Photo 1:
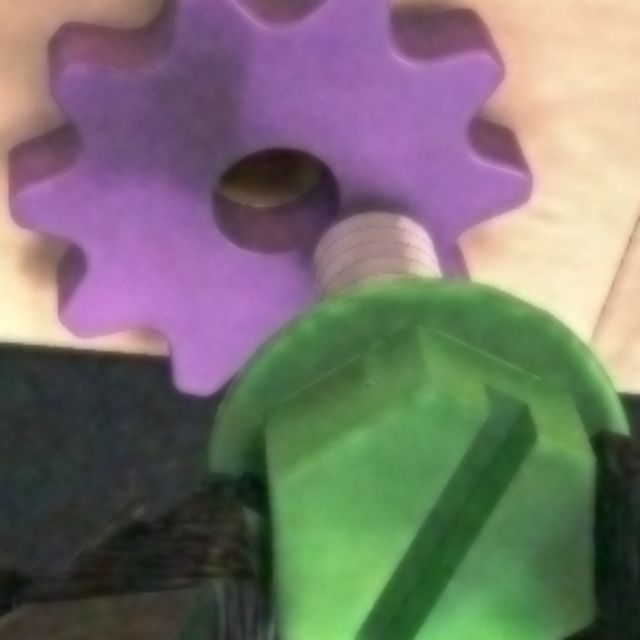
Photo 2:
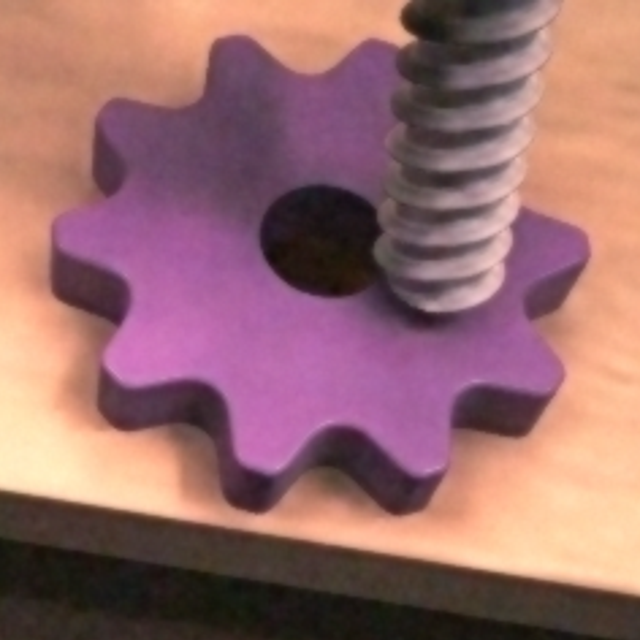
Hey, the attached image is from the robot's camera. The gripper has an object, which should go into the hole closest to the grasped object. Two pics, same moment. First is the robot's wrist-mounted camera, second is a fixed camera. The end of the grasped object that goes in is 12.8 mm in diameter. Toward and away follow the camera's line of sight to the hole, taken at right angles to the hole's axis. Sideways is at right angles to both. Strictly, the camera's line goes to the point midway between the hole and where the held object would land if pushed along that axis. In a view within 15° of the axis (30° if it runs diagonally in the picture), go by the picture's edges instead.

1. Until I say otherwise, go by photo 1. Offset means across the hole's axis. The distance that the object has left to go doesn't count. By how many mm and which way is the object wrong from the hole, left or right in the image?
9.0 mm right
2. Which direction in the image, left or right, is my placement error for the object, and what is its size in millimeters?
Right, 9.0 mm
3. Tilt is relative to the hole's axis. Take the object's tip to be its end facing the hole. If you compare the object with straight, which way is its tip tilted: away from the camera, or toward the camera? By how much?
Away from the camera, 15.8 degrees
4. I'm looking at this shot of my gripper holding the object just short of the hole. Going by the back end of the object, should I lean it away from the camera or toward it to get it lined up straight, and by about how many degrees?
Away from the camera, 15.8°
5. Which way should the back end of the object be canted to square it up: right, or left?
It should be canted right.
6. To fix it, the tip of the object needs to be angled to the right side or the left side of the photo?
It needs to be angled to the left side.
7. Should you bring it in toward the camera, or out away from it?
In toward the camera
